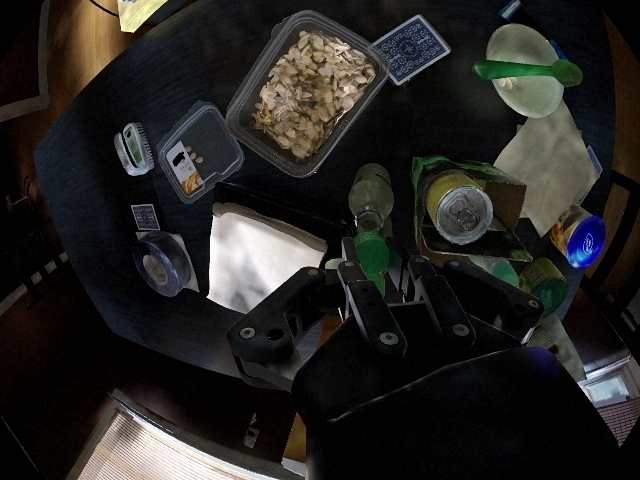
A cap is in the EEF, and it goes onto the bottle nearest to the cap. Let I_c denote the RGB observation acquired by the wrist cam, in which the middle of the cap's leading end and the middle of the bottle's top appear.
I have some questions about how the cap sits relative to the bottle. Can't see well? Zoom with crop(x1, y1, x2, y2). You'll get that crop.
crop(320, 190, 420, 290)
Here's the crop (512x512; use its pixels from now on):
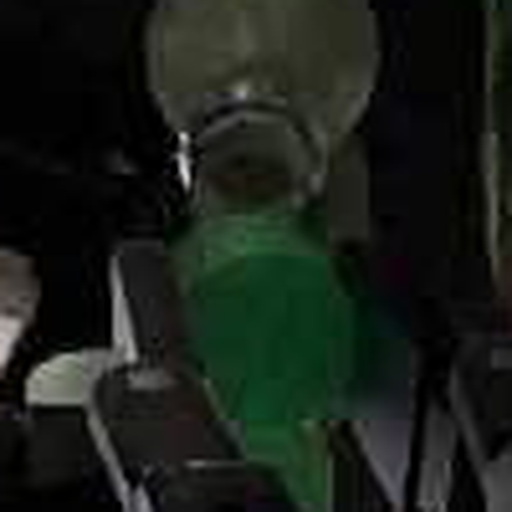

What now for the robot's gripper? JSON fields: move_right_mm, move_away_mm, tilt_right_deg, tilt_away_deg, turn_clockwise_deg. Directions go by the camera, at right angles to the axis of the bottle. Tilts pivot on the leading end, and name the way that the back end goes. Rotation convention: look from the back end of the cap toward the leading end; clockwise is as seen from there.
{"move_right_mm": -0.3, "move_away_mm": -0.4, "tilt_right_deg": -13, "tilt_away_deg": 11, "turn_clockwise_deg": 0}
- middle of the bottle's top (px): (248, 201)
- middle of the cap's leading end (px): (239, 300)
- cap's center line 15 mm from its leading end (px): (260, 341)
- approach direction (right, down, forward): [0.21, -0.47, 0.86]
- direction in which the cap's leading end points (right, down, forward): [-0.01, -0.31, 0.95]
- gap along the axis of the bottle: 30.9 mm
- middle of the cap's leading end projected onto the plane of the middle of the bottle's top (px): (249, 203)
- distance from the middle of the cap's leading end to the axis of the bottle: 0.4 mm
